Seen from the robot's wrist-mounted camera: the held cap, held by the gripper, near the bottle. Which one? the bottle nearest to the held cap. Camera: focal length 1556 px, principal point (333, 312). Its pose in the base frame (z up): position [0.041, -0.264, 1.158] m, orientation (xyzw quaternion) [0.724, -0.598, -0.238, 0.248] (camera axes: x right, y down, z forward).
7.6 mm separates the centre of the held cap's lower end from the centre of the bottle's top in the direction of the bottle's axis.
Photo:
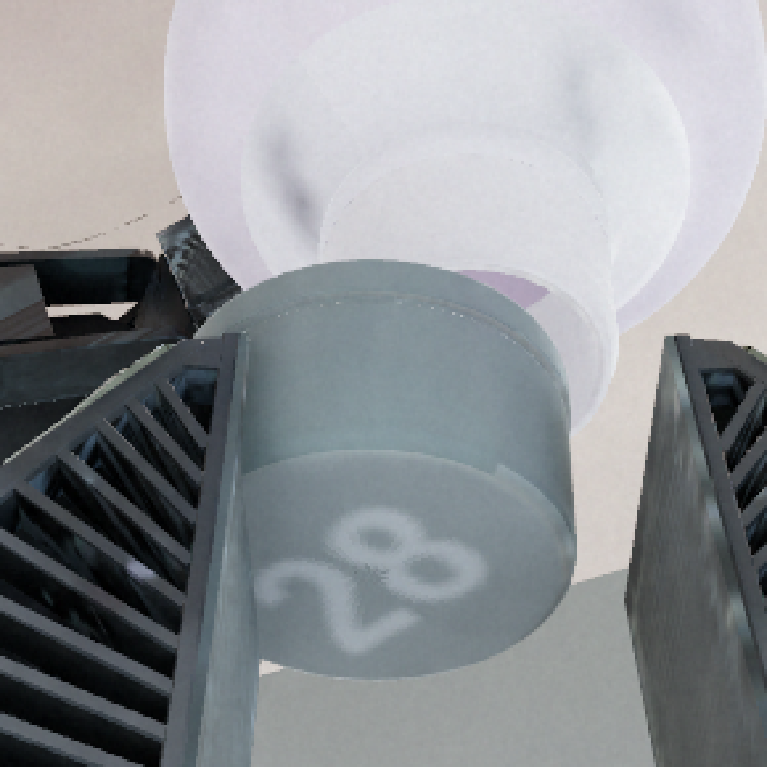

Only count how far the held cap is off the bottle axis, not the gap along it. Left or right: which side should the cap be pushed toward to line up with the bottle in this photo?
right
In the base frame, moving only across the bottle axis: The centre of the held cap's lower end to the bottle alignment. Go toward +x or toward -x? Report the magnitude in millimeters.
2 mm -x
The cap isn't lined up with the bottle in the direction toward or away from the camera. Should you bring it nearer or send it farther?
Farther
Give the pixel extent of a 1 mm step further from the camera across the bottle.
8.8
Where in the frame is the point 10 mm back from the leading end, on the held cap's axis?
(370, 497)
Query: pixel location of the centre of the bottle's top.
(467, 371)
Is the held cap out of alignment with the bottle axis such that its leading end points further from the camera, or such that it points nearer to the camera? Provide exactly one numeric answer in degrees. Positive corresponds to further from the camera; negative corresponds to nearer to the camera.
-5
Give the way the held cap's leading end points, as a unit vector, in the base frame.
[0.08, 0.04, -1.00]
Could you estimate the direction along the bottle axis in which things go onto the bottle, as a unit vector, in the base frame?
[0.00, 0.00, -1.00]
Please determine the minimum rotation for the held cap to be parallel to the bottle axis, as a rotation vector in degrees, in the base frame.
[-2, 4, 0]
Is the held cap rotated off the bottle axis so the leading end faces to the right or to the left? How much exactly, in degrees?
1° left
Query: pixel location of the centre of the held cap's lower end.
(372, 397)
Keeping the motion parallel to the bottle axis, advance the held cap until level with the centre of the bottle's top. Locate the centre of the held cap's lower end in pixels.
(374, 333)
